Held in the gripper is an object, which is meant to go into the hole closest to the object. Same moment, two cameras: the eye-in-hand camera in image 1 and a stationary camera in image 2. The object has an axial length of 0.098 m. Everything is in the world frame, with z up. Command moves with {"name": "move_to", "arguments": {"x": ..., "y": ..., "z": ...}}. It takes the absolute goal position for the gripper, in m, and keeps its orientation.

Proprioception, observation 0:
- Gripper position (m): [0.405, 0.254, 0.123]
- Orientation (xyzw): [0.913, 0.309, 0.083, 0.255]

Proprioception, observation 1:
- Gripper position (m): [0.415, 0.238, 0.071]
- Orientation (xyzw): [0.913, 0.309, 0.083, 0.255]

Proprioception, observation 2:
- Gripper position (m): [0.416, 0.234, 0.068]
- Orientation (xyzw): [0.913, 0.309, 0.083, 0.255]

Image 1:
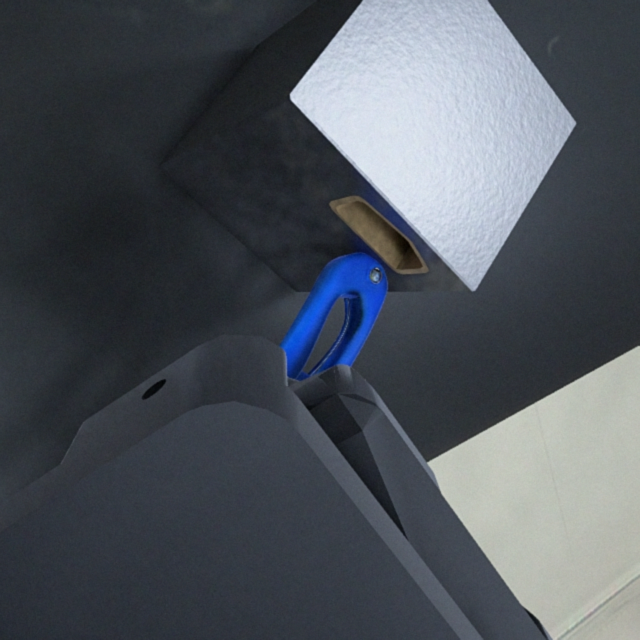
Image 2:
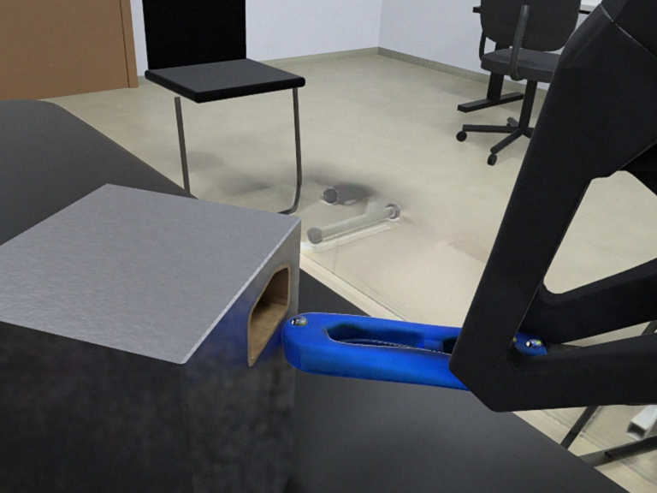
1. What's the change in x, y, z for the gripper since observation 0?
[0.011, -0.020, -0.055]
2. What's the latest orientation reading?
[0.913, 0.309, 0.083, 0.255]
